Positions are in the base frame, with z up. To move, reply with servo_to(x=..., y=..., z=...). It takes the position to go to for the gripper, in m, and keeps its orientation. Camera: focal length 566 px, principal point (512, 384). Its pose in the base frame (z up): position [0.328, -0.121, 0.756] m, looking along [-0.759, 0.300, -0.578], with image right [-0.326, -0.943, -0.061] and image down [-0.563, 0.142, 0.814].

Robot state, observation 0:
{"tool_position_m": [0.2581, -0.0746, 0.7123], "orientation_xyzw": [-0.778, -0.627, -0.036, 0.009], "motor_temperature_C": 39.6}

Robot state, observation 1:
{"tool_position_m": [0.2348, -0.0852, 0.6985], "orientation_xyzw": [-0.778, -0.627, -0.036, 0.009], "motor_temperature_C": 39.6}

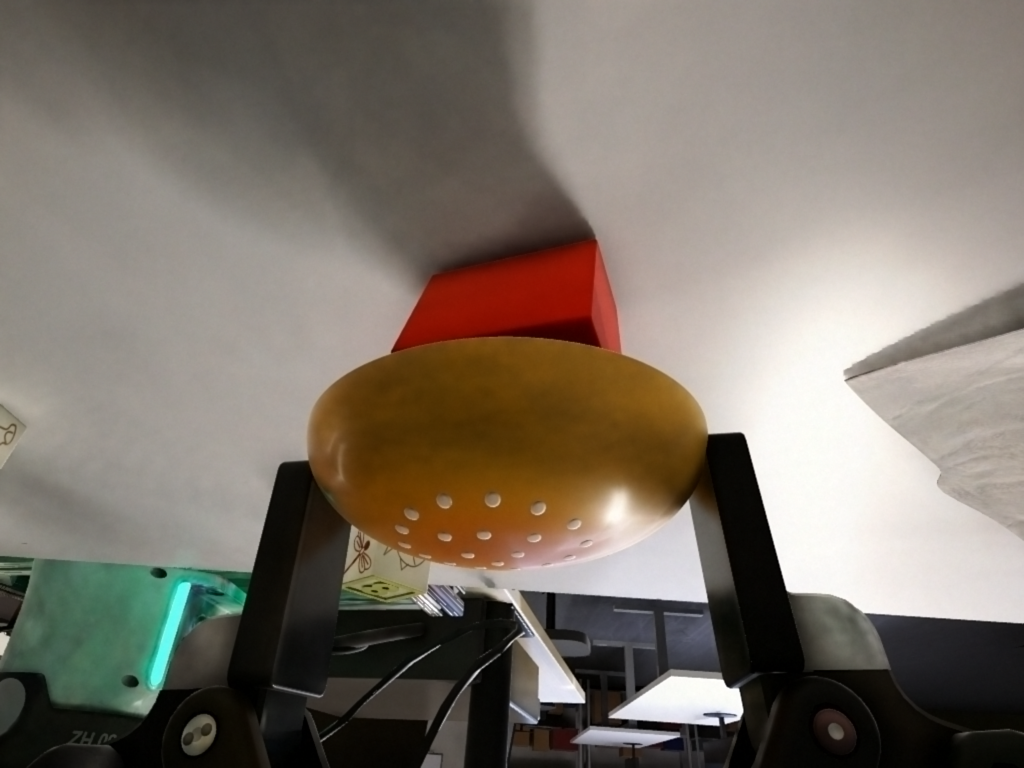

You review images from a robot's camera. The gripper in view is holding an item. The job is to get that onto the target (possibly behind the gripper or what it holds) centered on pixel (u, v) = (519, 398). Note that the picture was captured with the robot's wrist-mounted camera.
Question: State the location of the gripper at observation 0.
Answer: [0.2581, -0.0746, 0.7123]

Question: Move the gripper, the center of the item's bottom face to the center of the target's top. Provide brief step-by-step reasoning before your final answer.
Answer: Now at [0.2348, -0.0852, 0.6985]
Move by [-0.0010, -0.0014, -0.0129]
x: 0.2348 - 0.0010 = 0.2338
y: -0.0852 - 0.0014 = -0.0866
z: 0.6985 - 0.0129 = 0.6856
Final answer: servo_to(x=0.2338, y=-0.0866, z=0.6856)
